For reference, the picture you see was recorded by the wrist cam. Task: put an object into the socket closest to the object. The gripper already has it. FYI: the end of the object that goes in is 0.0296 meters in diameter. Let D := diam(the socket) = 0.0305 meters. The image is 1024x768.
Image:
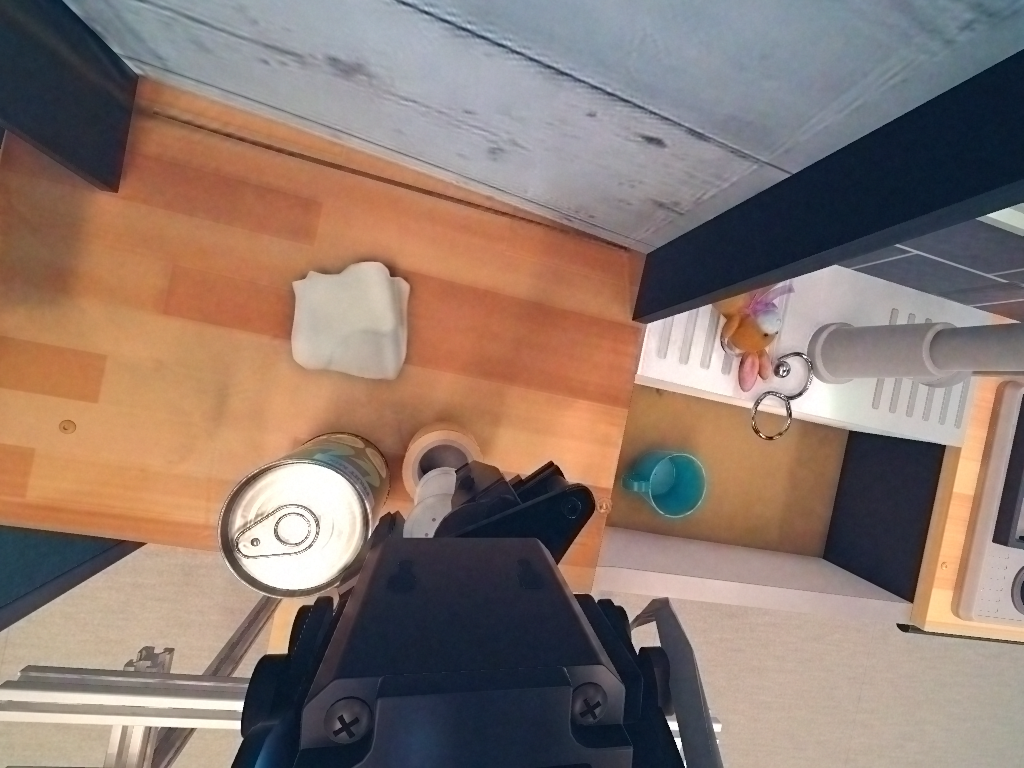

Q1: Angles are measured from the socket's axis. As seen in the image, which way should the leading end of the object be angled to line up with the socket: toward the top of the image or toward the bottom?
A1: top
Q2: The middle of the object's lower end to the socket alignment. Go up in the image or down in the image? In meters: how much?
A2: up, 0.0055 m
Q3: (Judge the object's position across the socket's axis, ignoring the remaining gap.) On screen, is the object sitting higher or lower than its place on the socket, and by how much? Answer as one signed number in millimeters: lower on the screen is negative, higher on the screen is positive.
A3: -5.5 mm
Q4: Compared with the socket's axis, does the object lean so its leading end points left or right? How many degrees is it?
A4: right, 1°
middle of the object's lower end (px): (444, 495)
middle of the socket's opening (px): (444, 470)
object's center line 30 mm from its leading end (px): (443, 515)
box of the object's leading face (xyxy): [414, 466, 473, 524]
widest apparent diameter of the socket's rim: 54 px
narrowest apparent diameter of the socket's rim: 51 px
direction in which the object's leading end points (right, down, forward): [-0.16, -0.01, 0.99]
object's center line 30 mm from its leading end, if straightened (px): (445, 517)
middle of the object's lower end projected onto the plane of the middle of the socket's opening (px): (443, 479)
